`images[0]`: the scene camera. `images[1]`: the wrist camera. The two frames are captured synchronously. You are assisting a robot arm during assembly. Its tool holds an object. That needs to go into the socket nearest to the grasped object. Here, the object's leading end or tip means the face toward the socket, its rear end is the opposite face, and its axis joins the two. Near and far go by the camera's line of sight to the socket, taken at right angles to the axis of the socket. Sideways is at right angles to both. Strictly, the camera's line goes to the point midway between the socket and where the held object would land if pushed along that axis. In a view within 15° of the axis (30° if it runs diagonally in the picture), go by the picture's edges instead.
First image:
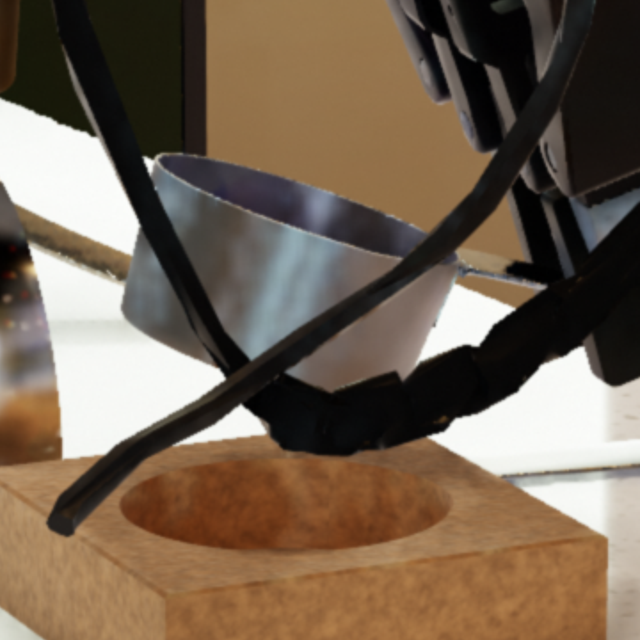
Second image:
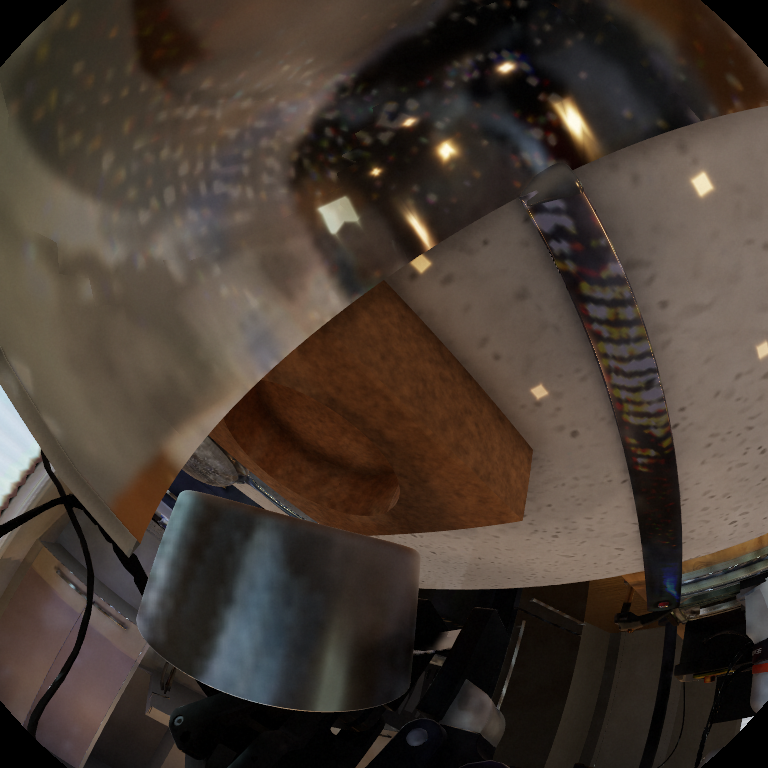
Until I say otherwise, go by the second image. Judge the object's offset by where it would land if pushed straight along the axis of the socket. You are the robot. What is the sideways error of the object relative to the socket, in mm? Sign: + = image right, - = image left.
+8 mm
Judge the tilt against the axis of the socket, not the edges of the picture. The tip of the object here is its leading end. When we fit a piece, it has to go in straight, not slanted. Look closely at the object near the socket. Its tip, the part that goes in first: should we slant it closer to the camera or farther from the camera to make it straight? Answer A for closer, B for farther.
B
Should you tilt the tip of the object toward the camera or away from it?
away
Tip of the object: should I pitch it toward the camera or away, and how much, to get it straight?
Away, 9°
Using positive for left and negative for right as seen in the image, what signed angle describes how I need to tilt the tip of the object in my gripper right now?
-16°
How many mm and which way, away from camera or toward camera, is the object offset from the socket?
15 mm toward the camera.
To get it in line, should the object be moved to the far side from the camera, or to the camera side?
To the far side from the camera, 15 mm.
